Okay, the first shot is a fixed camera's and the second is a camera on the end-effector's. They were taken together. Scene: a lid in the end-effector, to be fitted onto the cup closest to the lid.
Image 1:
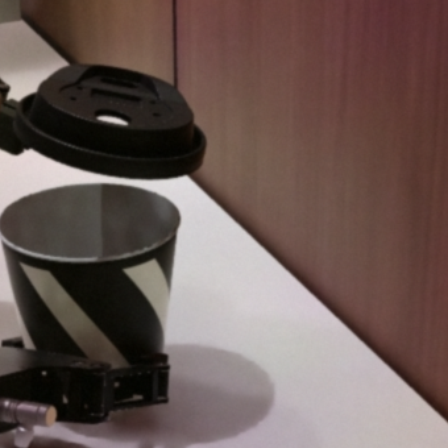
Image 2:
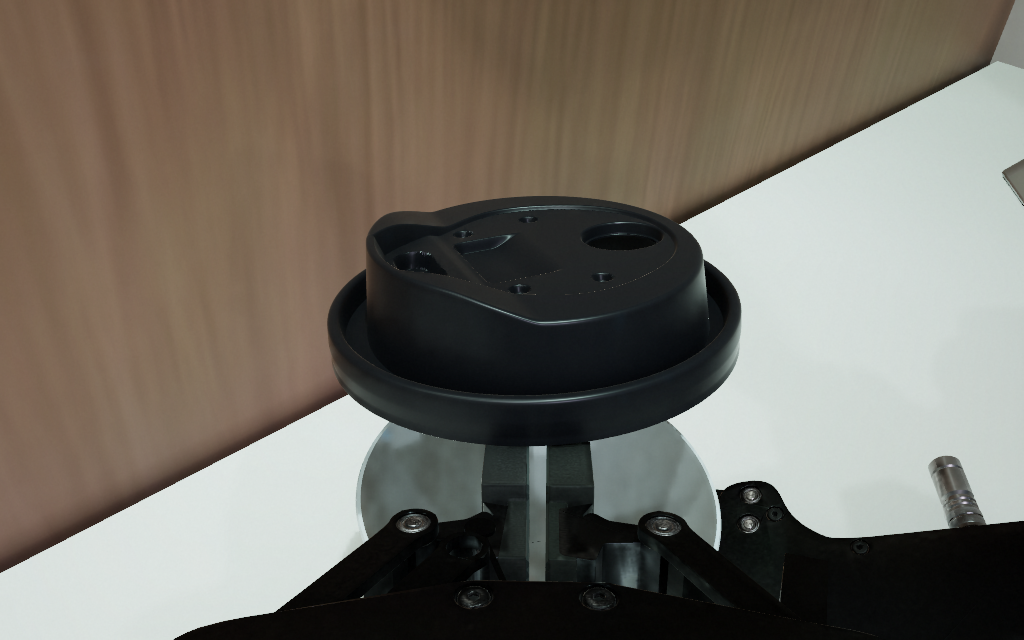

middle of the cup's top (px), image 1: [88, 218]
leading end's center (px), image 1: [108, 140]
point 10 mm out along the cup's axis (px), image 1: [87, 199]
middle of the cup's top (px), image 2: [539, 487]
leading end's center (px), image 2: [533, 332]
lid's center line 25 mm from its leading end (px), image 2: [529, 226]
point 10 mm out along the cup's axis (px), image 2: [543, 458]
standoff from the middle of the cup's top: 39 mm
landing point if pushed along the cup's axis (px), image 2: [520, 455]
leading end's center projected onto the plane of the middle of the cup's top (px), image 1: [112, 218]
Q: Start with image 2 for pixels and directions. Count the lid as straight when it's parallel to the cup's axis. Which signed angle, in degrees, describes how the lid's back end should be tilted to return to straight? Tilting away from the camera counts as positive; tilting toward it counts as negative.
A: -10.2°
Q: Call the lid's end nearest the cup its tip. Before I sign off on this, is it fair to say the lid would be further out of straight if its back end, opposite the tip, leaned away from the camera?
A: Yes
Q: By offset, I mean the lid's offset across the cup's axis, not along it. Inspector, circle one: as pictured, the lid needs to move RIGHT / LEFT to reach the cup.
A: Right
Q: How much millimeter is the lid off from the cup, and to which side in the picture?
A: 6 mm to the left
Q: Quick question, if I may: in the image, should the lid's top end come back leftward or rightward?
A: It should come back 7.4° rightward.
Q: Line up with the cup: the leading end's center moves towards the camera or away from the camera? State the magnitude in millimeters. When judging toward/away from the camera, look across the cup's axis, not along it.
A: towards, 10 mm
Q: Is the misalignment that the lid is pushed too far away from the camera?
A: Yes
